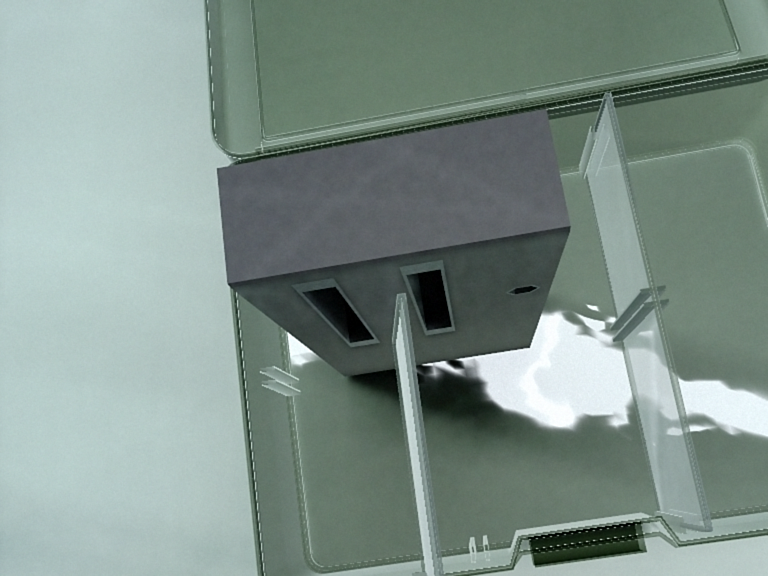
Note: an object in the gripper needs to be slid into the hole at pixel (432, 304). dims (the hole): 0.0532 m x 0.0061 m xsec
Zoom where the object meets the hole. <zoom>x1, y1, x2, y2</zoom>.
<zoom>170, 156, 590, 576</zoom>
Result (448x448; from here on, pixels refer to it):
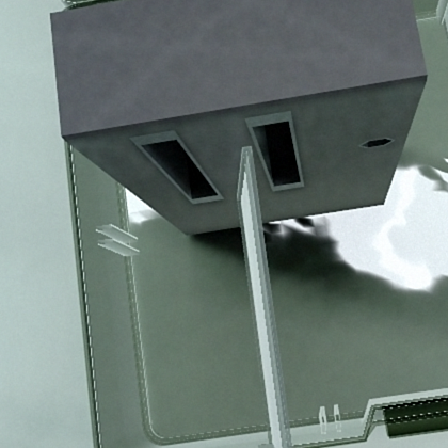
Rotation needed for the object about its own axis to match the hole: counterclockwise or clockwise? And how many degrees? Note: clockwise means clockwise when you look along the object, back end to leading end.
7° counterclockwise
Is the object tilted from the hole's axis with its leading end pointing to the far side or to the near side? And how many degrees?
1° to the near side
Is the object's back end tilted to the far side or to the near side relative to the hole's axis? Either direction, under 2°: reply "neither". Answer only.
neither
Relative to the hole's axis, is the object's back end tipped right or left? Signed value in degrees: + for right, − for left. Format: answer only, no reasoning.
-1
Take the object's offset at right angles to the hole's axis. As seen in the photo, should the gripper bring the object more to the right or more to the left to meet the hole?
It should bring it more to the right.
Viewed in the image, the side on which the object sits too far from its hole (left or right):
Left
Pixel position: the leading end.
(243, 174)
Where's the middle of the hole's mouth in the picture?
(280, 158)
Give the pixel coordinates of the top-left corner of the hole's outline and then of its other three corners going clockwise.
(252, 127), (288, 120), (300, 182), (273, 186)
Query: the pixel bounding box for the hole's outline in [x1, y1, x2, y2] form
[252, 120, 300, 186]
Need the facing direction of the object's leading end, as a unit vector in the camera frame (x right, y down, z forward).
[-0.12, -0.96, 0.24]
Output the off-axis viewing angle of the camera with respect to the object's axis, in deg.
79
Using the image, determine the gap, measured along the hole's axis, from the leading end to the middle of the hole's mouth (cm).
0.2
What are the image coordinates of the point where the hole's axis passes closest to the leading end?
(281, 168)
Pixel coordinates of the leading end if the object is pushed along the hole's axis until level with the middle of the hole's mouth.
(241, 164)
